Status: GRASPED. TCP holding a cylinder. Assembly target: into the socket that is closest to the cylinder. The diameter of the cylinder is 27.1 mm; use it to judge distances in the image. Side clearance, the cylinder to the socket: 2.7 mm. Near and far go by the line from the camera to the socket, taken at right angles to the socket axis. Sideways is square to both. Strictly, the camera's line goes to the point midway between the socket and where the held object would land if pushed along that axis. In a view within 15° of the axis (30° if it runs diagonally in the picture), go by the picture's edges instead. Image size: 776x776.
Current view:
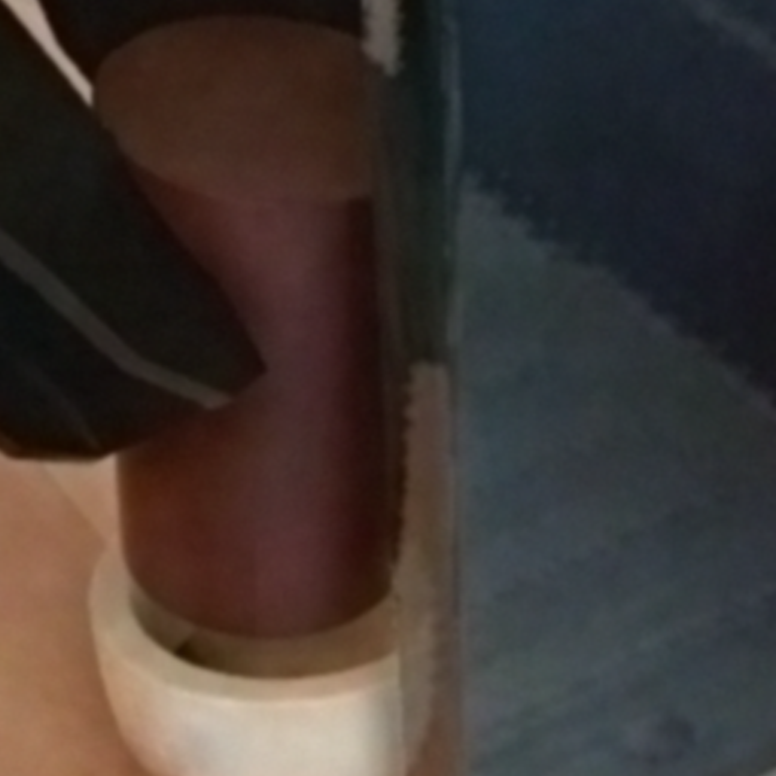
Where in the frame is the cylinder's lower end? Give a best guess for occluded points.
(268, 540)
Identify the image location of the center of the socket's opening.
(300, 569)
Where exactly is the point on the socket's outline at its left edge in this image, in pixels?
(128, 592)
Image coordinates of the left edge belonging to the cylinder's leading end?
(120, 547)
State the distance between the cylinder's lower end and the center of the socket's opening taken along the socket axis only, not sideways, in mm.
6
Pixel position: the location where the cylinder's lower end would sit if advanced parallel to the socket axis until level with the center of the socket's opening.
(276, 585)
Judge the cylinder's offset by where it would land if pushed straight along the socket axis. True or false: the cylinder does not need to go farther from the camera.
False
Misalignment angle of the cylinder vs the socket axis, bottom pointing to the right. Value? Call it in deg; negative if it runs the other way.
-6.8
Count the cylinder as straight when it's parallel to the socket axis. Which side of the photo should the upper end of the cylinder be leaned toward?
The left.
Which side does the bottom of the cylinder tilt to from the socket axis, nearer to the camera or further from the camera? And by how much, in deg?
7.8 degrees further
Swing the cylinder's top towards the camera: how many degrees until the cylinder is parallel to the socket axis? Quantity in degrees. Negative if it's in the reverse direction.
-7.8
